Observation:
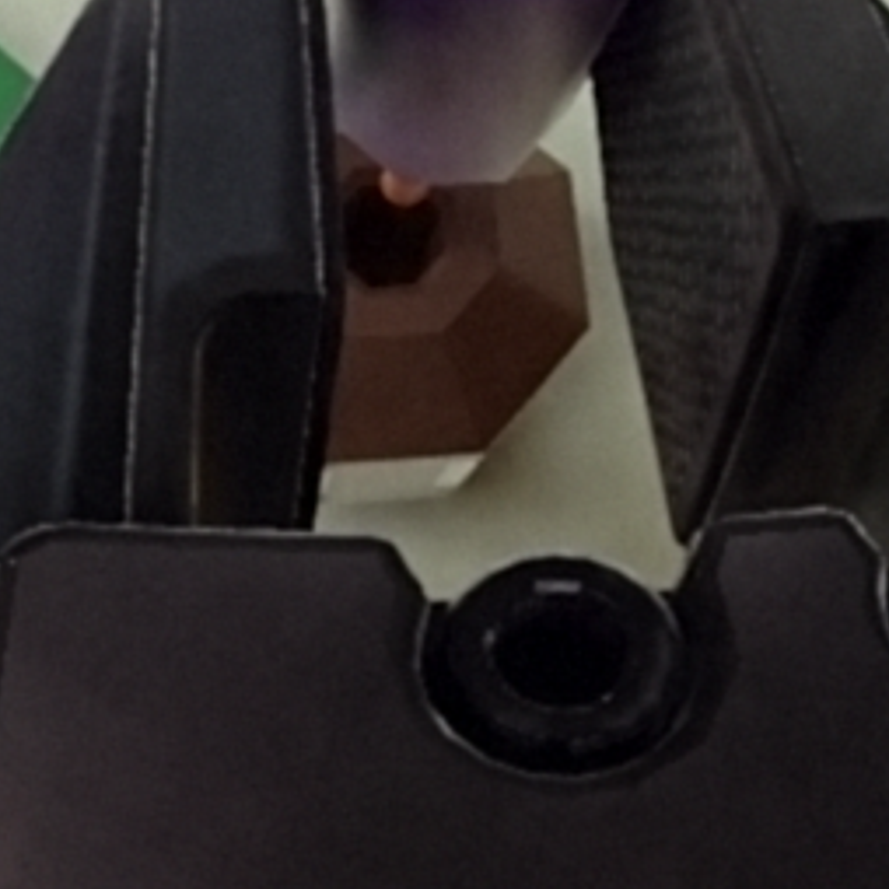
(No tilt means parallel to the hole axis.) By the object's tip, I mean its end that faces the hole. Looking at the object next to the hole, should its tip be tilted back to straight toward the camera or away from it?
Its tip should be tilted back toward the camera.
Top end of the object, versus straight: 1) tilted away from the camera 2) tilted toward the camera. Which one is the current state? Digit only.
2
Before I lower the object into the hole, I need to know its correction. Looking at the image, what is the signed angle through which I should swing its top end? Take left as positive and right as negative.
1.7°
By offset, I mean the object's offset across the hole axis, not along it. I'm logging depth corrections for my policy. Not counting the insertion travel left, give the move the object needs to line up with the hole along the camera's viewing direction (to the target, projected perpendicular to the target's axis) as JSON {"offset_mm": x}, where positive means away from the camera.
{"offset_mm": -2.3}
